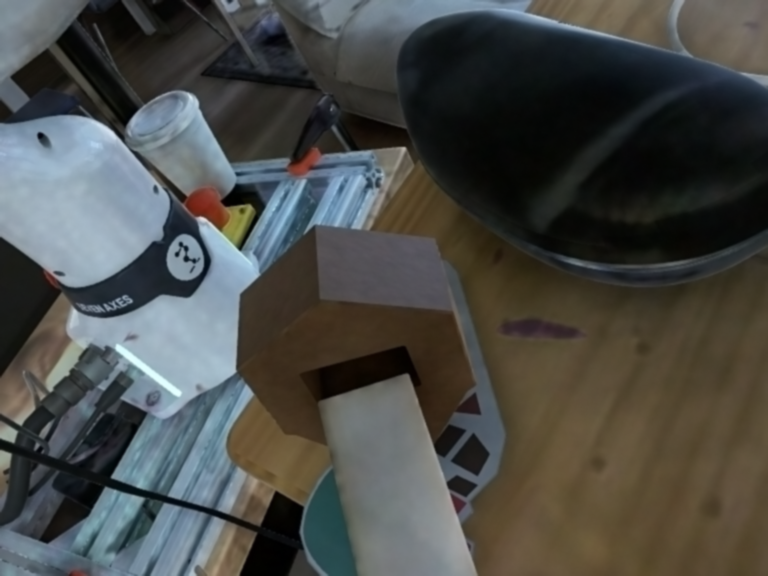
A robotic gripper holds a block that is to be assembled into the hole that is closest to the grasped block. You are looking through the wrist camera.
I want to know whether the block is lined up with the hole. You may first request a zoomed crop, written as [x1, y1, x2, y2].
[190, 256, 510, 576]
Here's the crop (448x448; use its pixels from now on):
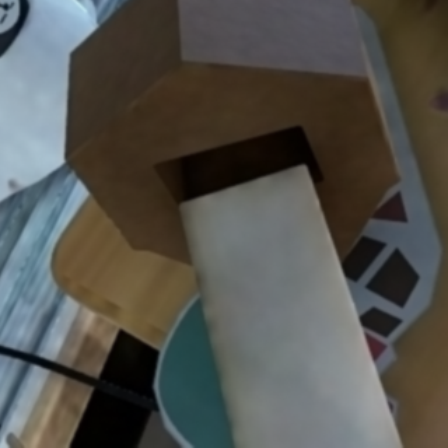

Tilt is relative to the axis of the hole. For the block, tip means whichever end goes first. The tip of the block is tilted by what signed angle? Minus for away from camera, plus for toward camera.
+5°

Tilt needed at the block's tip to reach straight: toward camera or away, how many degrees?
Away, 5°

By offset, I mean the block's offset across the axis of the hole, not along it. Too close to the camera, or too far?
Too far.

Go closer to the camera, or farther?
Closer.

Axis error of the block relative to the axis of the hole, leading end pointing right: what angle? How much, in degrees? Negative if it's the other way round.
-8

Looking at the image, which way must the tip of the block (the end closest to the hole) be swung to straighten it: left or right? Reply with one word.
right

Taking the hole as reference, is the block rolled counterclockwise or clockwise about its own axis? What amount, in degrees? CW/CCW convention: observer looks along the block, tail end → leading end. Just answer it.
clockwise, 6 degrees

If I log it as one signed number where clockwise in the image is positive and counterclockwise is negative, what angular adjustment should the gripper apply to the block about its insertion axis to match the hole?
-6°

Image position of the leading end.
(248, 200)

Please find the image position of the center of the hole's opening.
(240, 173)

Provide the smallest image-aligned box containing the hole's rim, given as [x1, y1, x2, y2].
[151, 124, 325, 217]

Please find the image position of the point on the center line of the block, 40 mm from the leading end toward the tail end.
(309, 412)

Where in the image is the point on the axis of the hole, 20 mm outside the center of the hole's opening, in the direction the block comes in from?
(250, 266)

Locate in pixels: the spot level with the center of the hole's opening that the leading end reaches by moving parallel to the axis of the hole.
(245, 178)
